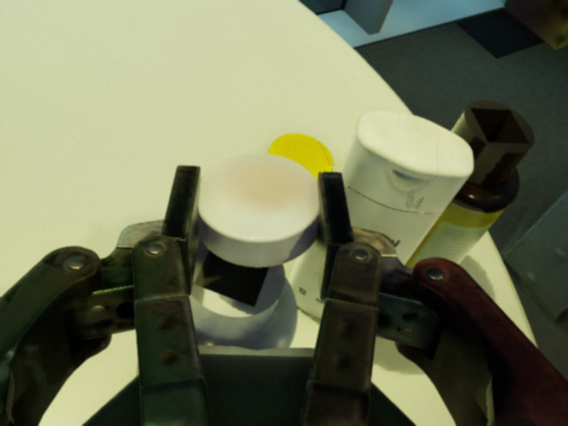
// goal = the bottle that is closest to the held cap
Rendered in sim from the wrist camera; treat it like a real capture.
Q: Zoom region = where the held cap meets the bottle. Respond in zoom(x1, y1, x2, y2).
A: zoom(130, 160, 370, 400)
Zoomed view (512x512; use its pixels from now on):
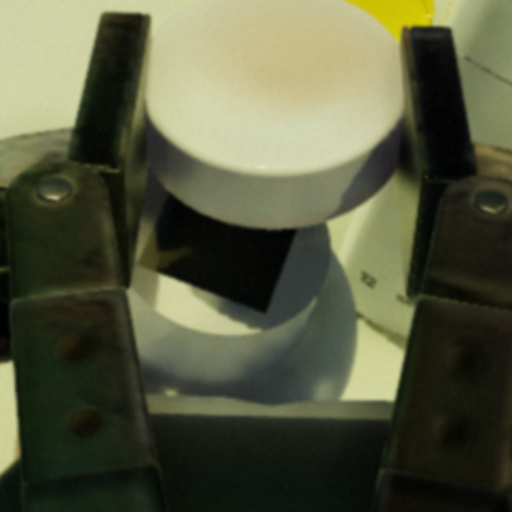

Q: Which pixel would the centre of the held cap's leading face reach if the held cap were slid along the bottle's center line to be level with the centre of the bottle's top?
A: (253, 191)

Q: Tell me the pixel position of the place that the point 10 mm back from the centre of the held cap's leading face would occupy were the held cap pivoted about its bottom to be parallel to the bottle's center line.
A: (287, 88)

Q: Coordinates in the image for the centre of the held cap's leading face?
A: (274, 129)

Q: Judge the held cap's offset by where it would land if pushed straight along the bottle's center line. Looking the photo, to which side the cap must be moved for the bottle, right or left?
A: Left

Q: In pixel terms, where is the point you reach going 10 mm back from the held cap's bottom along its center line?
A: (275, 81)

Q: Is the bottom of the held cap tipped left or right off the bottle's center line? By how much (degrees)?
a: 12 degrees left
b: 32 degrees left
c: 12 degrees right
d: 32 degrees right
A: c

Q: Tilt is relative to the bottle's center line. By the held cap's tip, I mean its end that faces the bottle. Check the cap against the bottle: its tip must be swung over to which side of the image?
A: Left

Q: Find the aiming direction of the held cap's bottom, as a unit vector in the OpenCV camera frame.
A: [-0.04, 0.70, 0.71]

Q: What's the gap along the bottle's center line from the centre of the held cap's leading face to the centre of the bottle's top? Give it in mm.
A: 17 mm

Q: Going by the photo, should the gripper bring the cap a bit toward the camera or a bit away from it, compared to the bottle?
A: A bit toward the camera, 10 mm.

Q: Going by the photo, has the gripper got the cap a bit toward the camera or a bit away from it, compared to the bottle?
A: A bit away from the camera, 10 mm.

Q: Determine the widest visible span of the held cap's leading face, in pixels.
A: 264 px

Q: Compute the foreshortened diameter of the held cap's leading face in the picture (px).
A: 190 px

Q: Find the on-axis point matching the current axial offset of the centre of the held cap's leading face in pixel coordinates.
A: (243, 173)

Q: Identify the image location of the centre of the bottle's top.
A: (223, 235)

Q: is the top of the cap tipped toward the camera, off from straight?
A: no

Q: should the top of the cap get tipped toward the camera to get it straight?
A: yes
